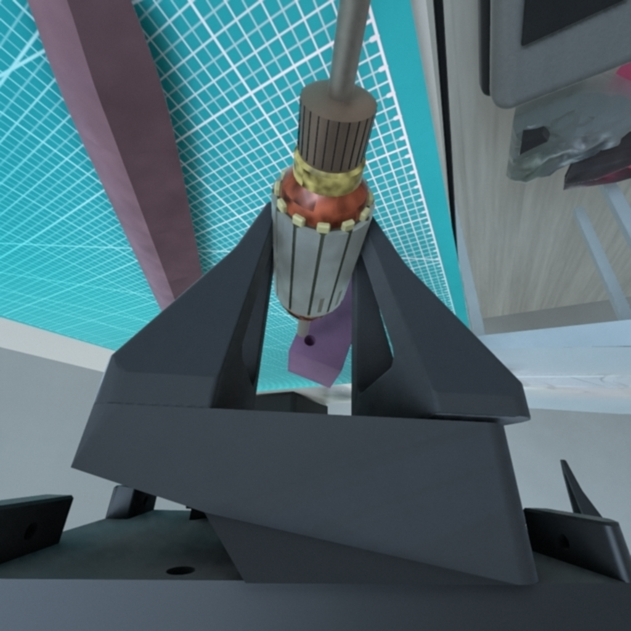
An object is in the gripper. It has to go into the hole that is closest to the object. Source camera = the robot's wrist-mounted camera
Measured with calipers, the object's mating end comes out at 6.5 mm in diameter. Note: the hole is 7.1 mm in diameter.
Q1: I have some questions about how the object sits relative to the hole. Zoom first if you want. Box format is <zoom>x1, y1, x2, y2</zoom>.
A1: <zoom>260, 290, 360, 390</zoom>
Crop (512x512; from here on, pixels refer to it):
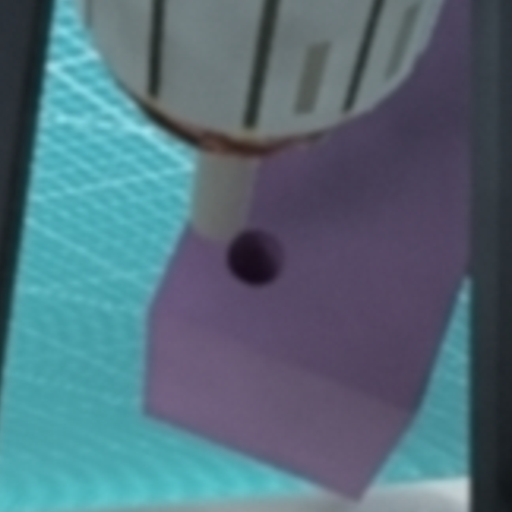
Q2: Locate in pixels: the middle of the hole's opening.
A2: (255, 257)
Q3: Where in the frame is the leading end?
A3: (217, 217)
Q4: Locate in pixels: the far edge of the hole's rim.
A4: (260, 230)
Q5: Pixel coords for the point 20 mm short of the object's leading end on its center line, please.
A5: (230, 133)
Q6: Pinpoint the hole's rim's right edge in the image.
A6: (285, 263)
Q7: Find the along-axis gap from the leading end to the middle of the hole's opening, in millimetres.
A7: 11.9
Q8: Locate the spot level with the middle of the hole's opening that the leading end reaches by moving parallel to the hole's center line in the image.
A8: (211, 253)
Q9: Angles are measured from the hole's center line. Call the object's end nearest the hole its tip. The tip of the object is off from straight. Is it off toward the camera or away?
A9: toward
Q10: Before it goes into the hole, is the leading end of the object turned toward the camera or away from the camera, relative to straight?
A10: toward
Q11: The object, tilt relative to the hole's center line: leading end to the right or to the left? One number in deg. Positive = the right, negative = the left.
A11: 0
